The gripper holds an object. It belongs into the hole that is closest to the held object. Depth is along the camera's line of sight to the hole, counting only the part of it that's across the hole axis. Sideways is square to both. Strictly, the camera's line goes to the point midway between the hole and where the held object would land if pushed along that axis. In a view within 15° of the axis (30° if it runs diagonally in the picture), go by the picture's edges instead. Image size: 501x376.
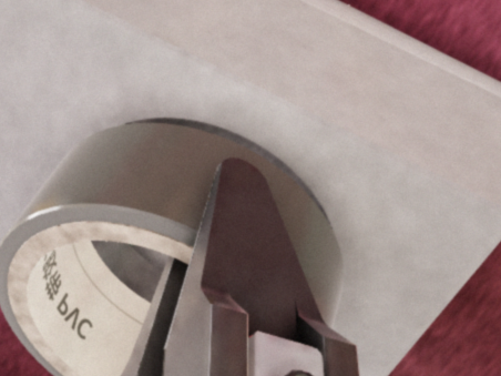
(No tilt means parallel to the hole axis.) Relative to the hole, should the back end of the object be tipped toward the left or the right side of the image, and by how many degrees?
Toward the left side, 1.6 degrees

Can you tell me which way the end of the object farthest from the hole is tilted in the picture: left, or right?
Right

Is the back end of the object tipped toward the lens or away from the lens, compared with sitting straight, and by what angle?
Away from the lens, 3.5°

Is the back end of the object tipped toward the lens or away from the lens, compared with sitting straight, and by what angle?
Away from the lens, 3.5°

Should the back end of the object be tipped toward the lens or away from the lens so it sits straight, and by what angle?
Toward the lens, 3.5°

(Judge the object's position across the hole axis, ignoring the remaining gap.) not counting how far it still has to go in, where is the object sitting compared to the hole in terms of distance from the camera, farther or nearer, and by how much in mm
nearer, 8 mm
